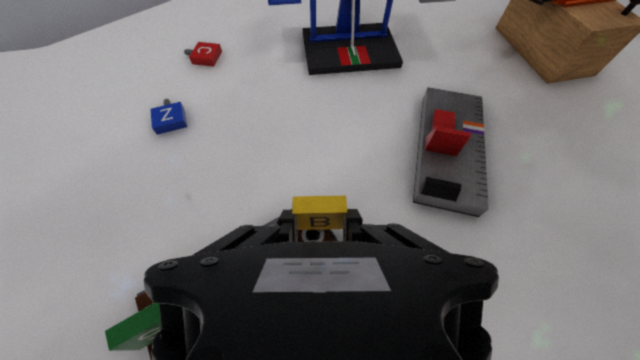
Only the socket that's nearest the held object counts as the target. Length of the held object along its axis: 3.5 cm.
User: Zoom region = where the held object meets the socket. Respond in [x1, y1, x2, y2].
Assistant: [270, 180, 370, 280]
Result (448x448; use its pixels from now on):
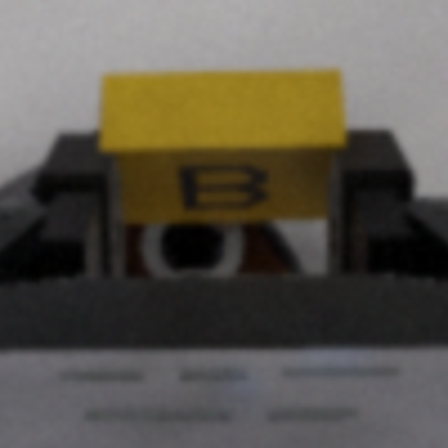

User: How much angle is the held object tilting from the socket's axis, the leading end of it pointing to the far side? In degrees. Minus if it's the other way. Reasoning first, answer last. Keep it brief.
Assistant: Leading end at (225, 217)
30 mm back along its center line: (222, 126)
If it were straight, that would be at (227, 117)
The difference has a component of 8.8 px to the near side
At about 8.25 px/mm, that's 8.8 / 8.25 = 1.1 mm
Its top leans asin(1.1 / 30) = 2° that way, so its leading end points to the far side
=> 2

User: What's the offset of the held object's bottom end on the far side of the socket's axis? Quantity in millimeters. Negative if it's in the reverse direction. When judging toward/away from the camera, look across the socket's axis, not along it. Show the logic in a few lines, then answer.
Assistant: Leading end at (225, 217), socket at (192, 244)
Gap along the axis ≈ 9.3 mm
Pushed straight in, it lands at (225, 242)
Its miss has a component of 2.0 px to the far side
Scale that way ≈ 6.99 px/mm
Offset = 2.0 / 6.99 = 0.3 mm
=> 0.3

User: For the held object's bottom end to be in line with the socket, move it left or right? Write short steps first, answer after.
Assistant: Leading end at (225, 217), socket at (192, 244)
Gap along the axis ≈ 9.3 mm
Pushed straight in, it lands at (225, 242)
Its miss has a component of 32.4 px right
Scale that way ≈ 7.3 px/mm
Offset = 32.4 / 7.3 = 4.4 mm
=> Left
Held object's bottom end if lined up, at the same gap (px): (191, 219)
